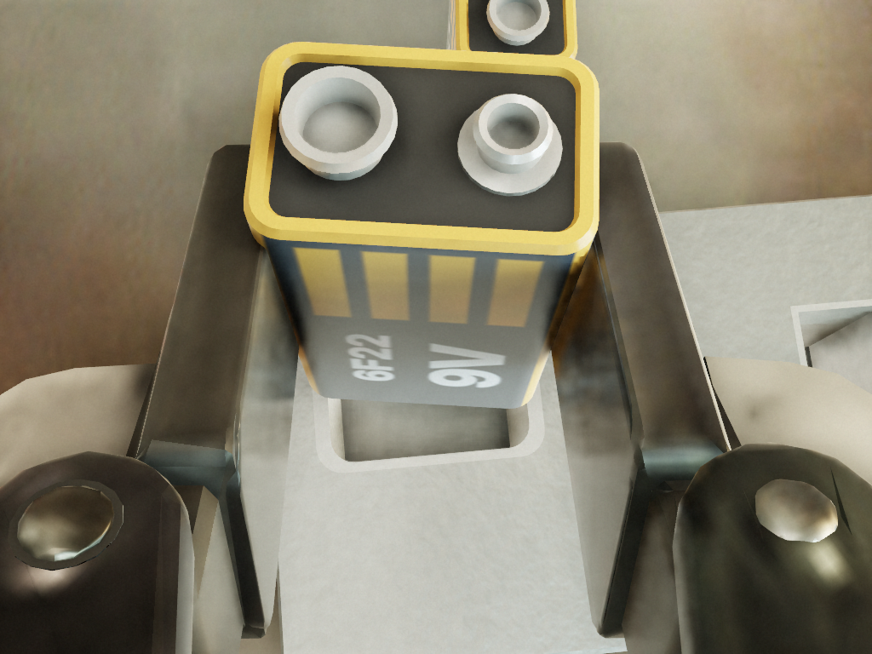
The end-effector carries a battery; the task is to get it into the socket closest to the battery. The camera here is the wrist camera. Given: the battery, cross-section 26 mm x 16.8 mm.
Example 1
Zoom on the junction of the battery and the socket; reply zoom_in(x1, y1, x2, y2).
zoom_in(110, 30, 650, 570)
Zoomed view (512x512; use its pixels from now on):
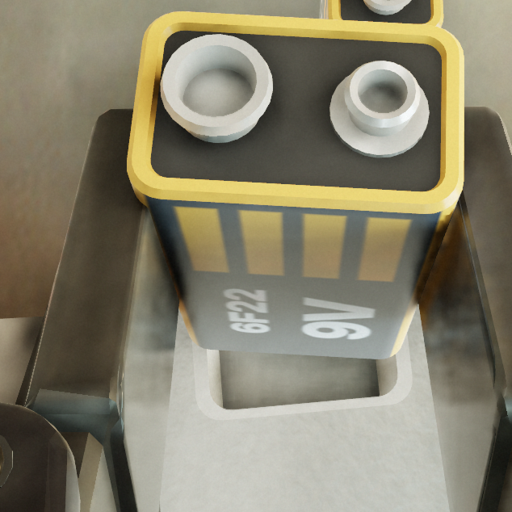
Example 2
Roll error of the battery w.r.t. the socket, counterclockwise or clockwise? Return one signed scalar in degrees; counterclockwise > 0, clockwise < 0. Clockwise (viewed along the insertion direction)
-9
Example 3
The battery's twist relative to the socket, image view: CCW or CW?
CW
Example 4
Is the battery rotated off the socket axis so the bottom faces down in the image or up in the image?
Down
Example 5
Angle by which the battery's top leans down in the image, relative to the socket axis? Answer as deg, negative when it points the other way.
-6
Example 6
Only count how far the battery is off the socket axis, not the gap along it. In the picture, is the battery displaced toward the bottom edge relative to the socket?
No
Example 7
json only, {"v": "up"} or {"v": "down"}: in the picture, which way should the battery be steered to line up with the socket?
{"v": "down"}
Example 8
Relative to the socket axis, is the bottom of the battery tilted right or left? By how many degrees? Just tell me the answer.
0°
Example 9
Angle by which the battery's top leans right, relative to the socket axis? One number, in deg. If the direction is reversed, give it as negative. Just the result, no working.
0
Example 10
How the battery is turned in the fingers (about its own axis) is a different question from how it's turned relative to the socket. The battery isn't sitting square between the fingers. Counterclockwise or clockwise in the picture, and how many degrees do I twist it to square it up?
Counterclockwise, 4°
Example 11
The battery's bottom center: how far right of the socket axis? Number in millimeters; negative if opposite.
0
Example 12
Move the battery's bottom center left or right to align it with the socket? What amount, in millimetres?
0 mm
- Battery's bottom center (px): (298, 289)
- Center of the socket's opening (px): (300, 341)
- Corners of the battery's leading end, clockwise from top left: (198, 220), (406, 231), (403, 362), (185, 349)
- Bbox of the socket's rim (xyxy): [202, 273, 400, 411]
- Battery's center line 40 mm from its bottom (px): (299, 134)
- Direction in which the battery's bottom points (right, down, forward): [-0.01, 0.33, 0.94]
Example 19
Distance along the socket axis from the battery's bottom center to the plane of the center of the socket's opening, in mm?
Can't tell exactly when looking along the axis: about 14 to 29 mm. A look from the side would help.
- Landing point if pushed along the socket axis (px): (297, 322)
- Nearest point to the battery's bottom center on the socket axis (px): (302, 311)
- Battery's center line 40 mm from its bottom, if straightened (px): (302, 183)
